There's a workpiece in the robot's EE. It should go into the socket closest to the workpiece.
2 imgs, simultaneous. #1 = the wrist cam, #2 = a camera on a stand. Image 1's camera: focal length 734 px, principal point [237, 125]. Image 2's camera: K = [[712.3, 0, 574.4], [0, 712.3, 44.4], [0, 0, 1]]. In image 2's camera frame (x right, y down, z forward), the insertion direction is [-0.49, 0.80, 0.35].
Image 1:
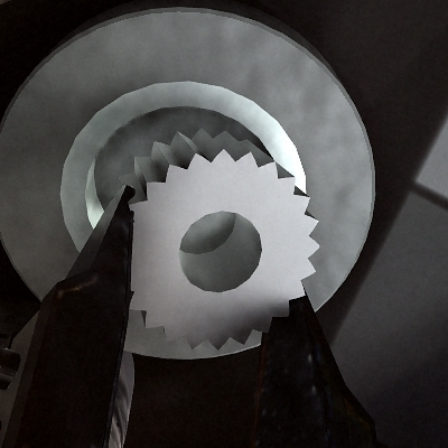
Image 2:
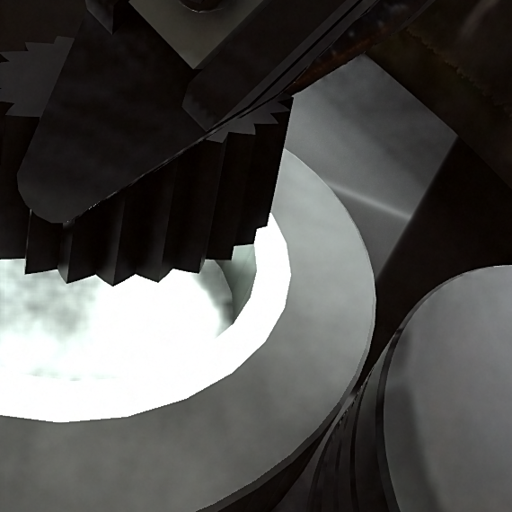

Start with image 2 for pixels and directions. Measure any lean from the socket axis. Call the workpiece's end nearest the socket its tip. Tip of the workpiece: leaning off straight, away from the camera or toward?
Toward

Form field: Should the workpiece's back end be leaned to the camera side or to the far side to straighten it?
The back end should be leaned 11° to the camera side.

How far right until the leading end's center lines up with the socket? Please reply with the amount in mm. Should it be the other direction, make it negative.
-0.9

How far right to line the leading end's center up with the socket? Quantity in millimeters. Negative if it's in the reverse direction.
-0.9

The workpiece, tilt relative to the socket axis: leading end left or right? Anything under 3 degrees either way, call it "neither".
Right

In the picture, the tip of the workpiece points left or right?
right

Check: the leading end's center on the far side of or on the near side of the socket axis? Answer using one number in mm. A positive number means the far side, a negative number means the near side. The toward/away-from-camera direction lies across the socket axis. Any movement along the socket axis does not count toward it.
+3.6

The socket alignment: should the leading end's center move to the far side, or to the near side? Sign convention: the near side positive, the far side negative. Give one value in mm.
+3.6
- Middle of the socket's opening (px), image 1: [184, 199]
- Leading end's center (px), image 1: [199, 218]
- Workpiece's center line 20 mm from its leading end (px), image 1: [220, 251]
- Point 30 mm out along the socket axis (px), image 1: [178, 269]
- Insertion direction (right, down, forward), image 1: [-0.03, -0.33, 0.94]
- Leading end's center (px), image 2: [133, 204]
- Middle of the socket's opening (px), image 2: [108, 252]
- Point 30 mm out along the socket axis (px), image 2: [165, 99]
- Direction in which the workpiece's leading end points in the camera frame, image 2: [-0.28, 0.92, 0.25]
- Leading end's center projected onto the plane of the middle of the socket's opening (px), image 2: [121, 236]
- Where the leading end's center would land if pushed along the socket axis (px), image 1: [200, 204]
